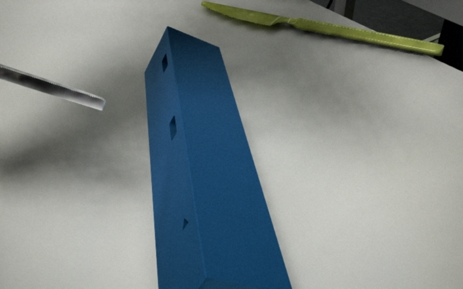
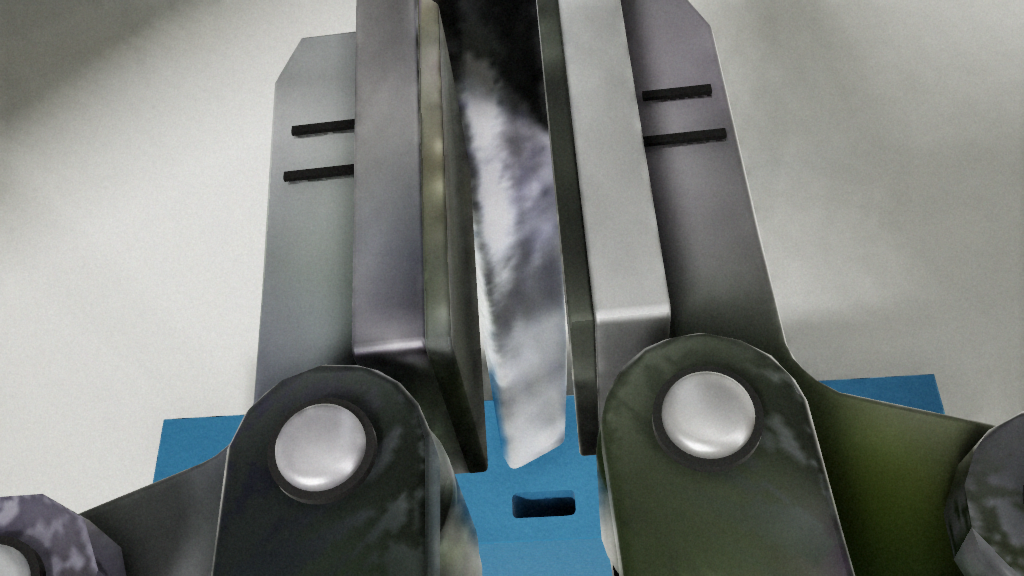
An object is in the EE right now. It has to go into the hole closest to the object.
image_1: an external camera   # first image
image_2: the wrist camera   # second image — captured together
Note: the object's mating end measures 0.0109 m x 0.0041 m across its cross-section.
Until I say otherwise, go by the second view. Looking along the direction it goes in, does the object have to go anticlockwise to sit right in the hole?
No
